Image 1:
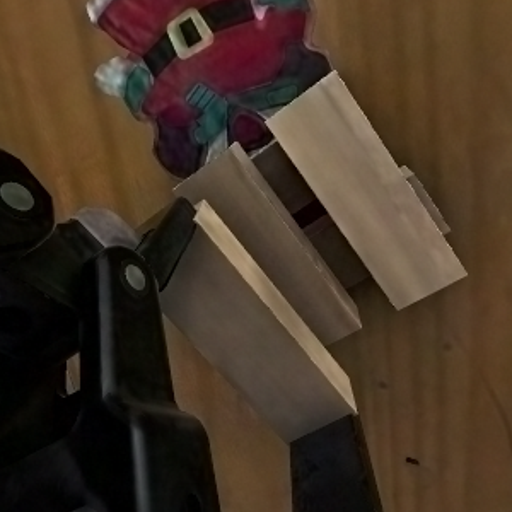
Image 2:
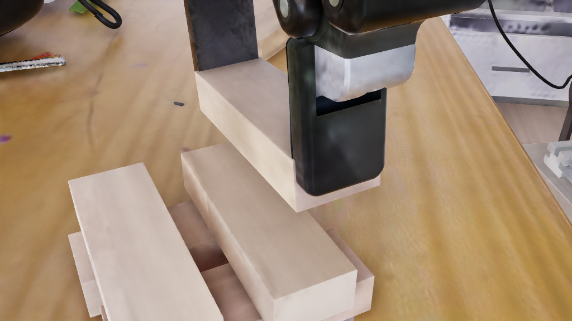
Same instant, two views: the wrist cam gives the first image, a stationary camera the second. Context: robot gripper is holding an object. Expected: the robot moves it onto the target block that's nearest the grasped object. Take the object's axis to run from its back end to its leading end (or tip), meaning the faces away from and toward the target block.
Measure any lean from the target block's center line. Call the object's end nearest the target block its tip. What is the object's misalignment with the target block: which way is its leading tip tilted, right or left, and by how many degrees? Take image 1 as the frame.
Left, 6 degrees
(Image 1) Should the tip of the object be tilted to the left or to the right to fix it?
The tip should be tilted to the right.
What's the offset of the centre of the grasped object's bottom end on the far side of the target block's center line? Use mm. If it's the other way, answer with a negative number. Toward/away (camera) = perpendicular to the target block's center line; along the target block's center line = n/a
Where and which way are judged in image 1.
12.0
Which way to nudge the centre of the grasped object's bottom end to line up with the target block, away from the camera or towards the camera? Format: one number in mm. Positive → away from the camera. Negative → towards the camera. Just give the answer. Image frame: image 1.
-12.0
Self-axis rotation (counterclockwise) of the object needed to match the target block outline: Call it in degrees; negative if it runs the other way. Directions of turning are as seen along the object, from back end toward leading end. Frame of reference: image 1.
0
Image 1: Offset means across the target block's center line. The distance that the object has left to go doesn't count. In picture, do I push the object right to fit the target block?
Yes
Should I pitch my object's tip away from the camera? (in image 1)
Yes.
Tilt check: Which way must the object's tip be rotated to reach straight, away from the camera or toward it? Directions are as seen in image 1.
The tip must be rotated 3° away from the camera.
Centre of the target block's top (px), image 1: [268, 261]
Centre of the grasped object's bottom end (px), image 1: [249, 314]
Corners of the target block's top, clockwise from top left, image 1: [169, 190], [229, 145], [363, 328], [301, 360]
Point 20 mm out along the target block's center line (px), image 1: [262, 289]
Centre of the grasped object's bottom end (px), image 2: [277, 142]
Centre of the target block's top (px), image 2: [257, 203]
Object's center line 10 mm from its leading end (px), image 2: [274, 112]
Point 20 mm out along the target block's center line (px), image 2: [255, 147]
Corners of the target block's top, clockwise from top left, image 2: [179, 152], [246, 136], [359, 269], [272, 301]
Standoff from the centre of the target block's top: 15.4 mm
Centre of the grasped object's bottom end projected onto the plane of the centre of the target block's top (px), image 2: [277, 183]
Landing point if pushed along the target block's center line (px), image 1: [255, 290]
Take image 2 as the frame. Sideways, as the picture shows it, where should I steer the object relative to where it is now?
Further left
